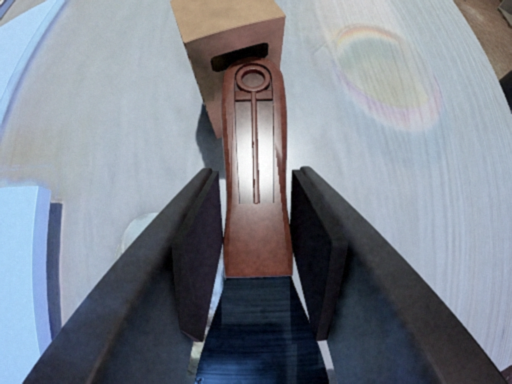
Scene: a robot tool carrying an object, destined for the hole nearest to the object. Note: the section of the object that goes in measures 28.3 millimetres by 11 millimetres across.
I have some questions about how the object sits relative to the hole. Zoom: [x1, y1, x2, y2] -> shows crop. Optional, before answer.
[120, 0, 420, 300]
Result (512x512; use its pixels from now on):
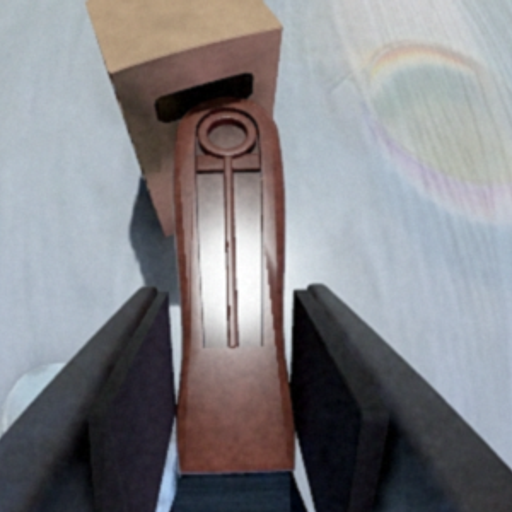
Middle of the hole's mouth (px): [205, 97]
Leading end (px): [226, 105]
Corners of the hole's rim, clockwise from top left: [152, 99], [253, 70], [252, 98], [159, 126]
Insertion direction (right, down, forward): [-0.36, -0.91, 0.22]
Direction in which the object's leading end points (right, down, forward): [-0.02, -0.97, 0.23]
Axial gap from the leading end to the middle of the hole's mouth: 2 mm
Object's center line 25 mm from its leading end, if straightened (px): [259, 169]
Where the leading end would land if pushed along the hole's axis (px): [224, 102]
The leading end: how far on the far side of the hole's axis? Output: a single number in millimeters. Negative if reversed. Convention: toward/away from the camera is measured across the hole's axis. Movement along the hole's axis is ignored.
6
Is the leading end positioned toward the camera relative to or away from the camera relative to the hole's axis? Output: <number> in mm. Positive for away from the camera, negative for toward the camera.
6
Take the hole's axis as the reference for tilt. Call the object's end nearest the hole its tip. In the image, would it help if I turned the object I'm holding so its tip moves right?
No
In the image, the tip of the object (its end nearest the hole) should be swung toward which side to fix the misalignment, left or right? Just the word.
left
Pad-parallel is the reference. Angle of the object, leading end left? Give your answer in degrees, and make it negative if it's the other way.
0
